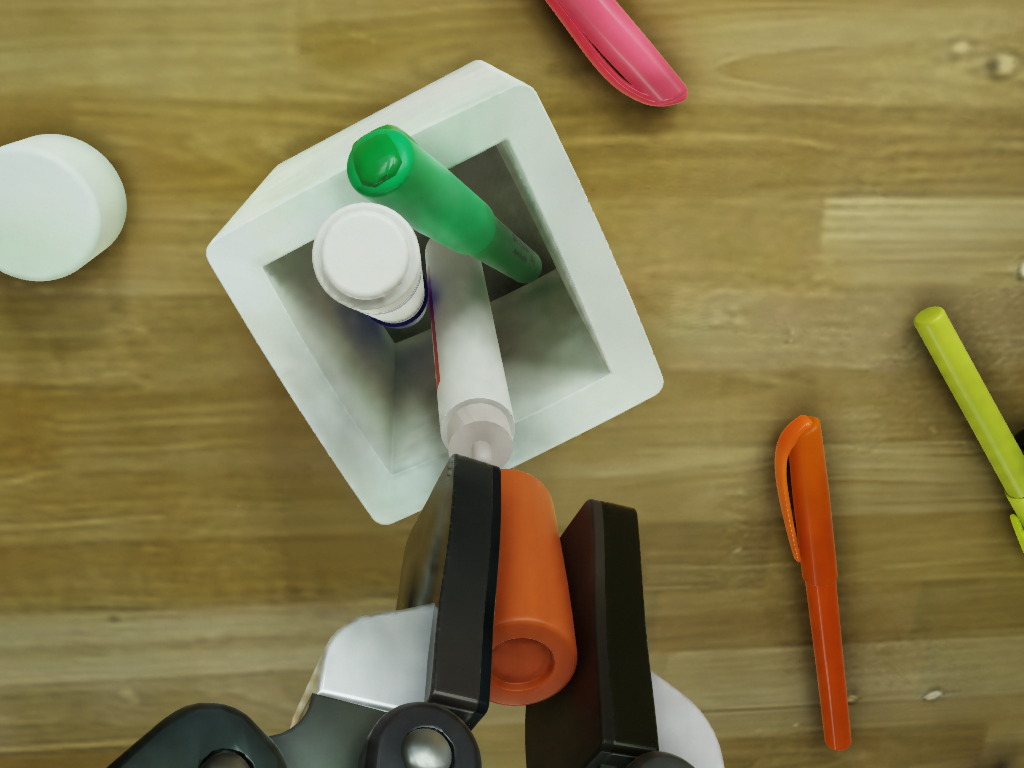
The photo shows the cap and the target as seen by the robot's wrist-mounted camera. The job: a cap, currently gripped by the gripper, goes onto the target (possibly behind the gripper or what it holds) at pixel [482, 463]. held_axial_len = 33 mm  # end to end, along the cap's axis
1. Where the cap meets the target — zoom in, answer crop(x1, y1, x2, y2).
crop(280, 330, 630, 680)
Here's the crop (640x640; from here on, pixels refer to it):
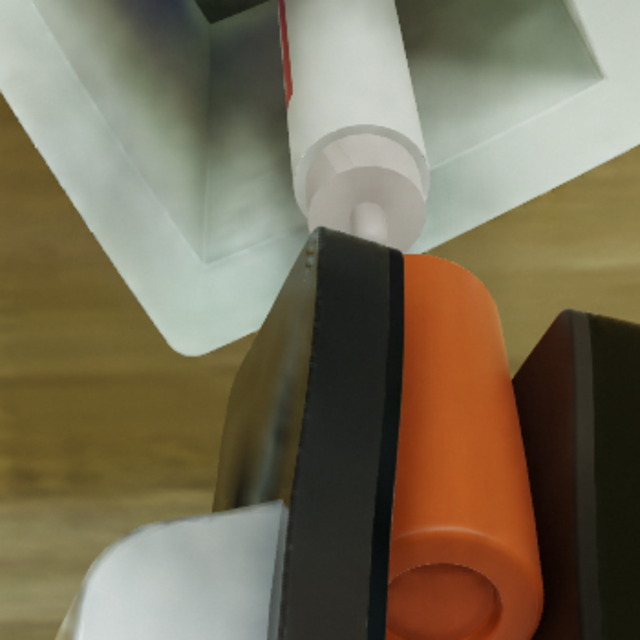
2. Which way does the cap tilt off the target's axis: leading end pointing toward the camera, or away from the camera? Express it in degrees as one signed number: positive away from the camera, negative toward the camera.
-6
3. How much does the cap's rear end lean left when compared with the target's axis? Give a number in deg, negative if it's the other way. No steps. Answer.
2
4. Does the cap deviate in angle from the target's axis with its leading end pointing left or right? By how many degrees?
2° right
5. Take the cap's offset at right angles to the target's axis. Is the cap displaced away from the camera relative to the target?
No
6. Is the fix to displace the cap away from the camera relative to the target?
Yes
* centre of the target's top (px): [371, 243]
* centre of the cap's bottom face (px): [406, 331]
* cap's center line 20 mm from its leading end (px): [423, 487]
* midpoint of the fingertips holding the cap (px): [425, 359]
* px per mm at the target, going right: 10.2
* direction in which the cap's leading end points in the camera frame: [-0.07, -0.46, 0.88]
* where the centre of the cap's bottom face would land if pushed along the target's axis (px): [385, 212]
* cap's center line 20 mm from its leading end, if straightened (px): [431, 463]
